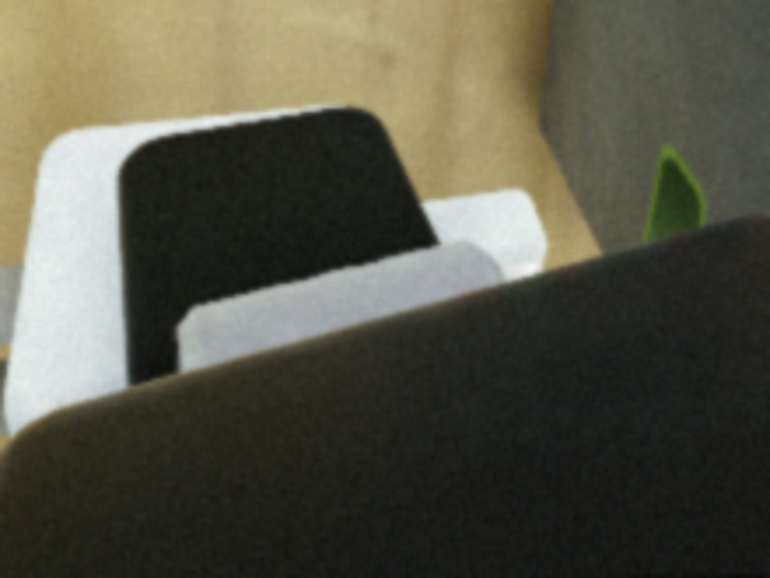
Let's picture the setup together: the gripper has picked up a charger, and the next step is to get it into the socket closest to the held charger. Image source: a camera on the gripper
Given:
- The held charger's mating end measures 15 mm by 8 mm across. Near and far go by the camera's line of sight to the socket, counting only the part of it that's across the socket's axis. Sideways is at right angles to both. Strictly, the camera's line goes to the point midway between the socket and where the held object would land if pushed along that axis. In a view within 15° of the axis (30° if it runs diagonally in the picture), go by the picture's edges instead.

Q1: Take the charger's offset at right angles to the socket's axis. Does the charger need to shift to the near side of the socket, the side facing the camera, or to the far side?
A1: far

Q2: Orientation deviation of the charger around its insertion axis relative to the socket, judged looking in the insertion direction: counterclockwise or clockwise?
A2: clockwise

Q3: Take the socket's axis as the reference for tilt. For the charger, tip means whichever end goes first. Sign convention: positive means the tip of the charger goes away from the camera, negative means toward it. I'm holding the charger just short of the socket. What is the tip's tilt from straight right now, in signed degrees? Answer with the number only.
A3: 3.5

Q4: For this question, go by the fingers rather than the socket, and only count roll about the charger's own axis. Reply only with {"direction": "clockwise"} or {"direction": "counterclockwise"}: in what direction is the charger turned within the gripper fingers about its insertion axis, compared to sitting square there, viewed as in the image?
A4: {"direction": "clockwise"}

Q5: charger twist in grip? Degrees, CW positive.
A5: +9.7°

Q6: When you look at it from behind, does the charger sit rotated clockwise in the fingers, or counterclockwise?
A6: clockwise
